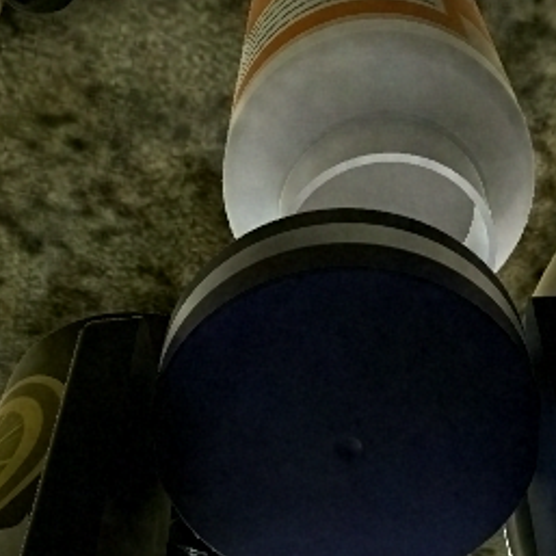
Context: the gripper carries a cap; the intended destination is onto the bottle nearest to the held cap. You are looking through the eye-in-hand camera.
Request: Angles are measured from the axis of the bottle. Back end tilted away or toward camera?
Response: toward

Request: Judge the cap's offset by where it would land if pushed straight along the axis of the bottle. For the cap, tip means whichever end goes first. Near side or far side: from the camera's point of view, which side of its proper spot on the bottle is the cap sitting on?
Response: Near side

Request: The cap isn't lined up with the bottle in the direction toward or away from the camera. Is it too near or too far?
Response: Too near
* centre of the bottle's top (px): [386, 257]
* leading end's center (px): [346, 379]
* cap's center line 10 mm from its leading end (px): [347, 429]
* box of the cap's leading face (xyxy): [162, 205, 526, 521]
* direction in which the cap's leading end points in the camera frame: [-0.04, -0.54, 0.84]
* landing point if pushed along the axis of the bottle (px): [340, 224]
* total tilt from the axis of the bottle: 6°
